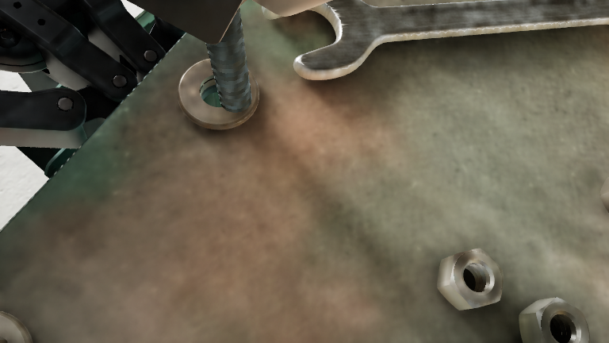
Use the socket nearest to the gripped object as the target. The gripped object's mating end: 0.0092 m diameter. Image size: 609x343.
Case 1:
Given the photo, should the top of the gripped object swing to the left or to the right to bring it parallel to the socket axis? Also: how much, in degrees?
right, 8 deg
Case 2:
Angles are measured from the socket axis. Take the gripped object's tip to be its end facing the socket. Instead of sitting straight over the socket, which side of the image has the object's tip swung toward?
Right
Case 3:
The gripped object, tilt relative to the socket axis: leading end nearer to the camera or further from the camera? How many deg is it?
nearer, 5 deg
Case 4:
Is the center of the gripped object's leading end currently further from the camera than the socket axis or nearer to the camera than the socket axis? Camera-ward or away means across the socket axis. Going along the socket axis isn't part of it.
nearer
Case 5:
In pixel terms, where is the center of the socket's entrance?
[218, 90]
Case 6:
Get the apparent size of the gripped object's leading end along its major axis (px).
32 px
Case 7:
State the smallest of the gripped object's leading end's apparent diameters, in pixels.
26 px
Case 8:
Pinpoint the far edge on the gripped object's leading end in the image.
[236, 87]
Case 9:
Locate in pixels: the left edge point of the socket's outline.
[199, 89]
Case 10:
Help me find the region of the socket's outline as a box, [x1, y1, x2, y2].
[199, 74, 237, 107]
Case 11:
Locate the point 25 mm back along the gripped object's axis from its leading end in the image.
[224, 39]
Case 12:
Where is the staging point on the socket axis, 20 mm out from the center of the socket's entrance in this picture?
[218, 49]
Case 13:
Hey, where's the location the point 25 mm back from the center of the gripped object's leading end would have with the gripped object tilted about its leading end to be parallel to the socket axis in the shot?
[239, 47]
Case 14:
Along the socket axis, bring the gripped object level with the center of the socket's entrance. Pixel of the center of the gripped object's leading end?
[235, 105]
